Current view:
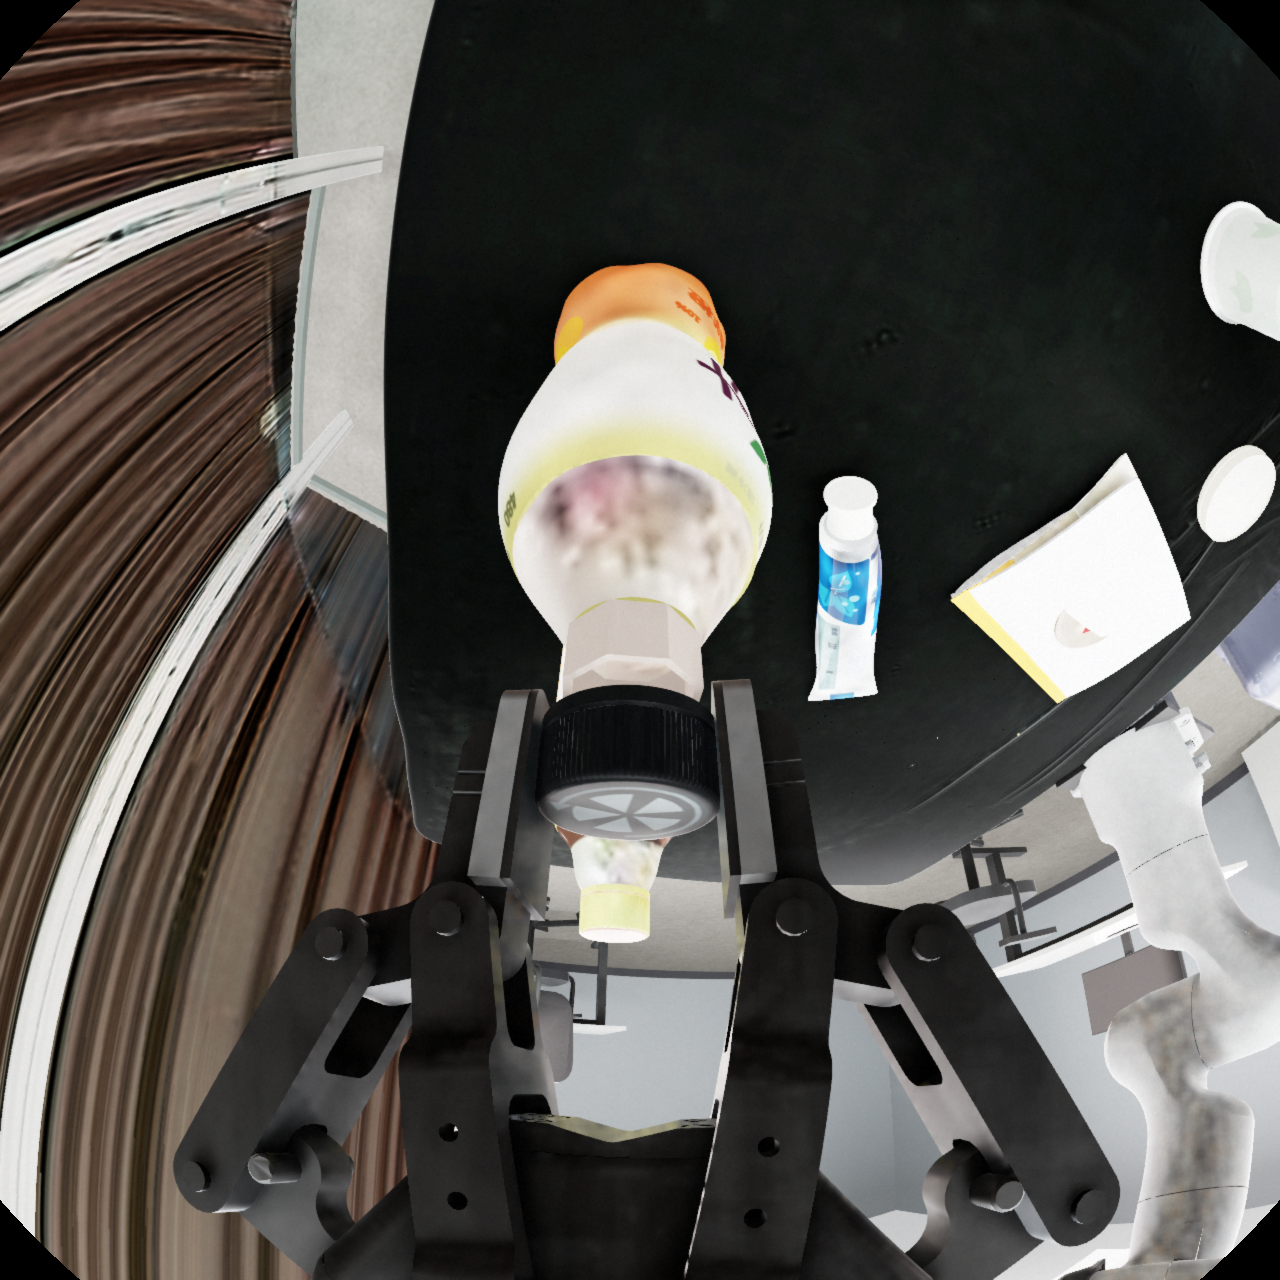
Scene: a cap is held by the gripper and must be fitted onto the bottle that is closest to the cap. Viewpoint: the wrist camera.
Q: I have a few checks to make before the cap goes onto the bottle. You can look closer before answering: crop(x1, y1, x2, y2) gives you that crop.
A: crop(520, 580, 780, 840)
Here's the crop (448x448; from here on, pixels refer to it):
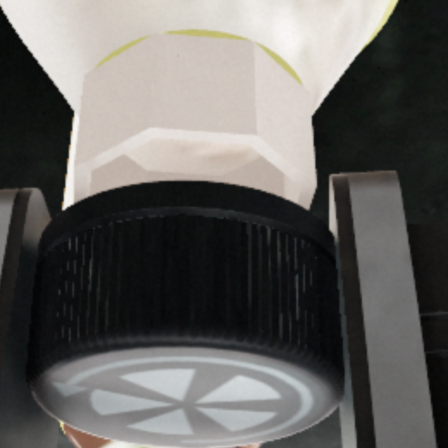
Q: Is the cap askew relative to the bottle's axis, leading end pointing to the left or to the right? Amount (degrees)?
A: left, 0.4 deg
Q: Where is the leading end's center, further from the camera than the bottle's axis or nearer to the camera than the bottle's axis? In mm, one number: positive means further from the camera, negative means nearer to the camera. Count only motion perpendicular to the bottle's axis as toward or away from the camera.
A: 6
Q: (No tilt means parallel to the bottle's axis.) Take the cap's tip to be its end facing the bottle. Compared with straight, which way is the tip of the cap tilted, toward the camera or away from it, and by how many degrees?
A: Toward the camera, 4.2°
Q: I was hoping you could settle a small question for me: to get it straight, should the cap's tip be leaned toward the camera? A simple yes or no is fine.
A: No
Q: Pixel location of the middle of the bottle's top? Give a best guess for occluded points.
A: (191, 207)
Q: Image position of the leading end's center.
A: (188, 260)
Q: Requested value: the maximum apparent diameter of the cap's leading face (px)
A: 301 px
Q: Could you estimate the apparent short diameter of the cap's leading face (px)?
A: 144 px
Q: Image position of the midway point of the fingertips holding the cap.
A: (189, 279)
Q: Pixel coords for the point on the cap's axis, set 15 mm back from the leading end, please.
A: (185, 393)
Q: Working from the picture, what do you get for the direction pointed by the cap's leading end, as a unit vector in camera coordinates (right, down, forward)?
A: [0.01, -0.80, 0.61]
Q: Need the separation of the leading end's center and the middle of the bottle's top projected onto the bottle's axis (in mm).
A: 3 mm
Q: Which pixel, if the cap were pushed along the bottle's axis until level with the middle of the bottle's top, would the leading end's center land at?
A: (189, 240)
